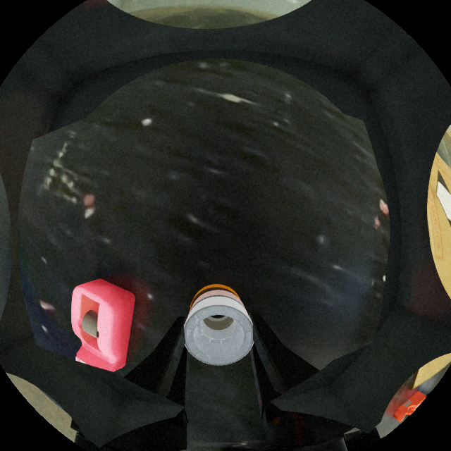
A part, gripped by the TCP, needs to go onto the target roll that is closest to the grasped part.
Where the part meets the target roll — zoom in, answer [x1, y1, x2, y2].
[170, 240, 300, 370]
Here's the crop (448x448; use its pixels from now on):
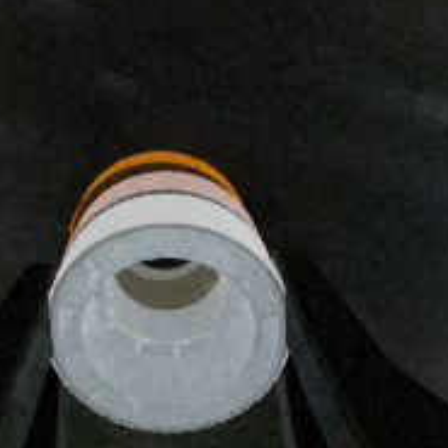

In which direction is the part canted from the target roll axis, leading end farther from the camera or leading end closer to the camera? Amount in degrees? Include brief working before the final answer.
Leading end at (167,293)
10 mm back along its center line: (168,317)
If it were straight, that would be at (167,316)
The difference has a component of 0.1 px farther from the camera
At about 5.55 px/mm, that's 0.1 / 5.55 = 0.0 mm
Its tail end leans asin(0.0 / 10) = 0° that way
=> 0°

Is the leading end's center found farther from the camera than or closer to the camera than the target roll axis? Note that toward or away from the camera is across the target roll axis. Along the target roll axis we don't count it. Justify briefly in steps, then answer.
Leading end at (167,293), target roll at (166,288)
Gap along the axis ≈ 20.4 mm
Pushed straight on, it lands at (167,256)
Its miss has a component of 32.2 px closer to the camera
Scale that way ≈ 4.45 px/mm
Offset = 32.2 / 4.45 = 7.2 mm
=> Closer
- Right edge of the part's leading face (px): (274,290)
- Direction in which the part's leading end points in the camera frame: [-0.04, 0.16, 0.99]
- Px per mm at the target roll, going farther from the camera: 4.4
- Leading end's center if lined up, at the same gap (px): (166,330)
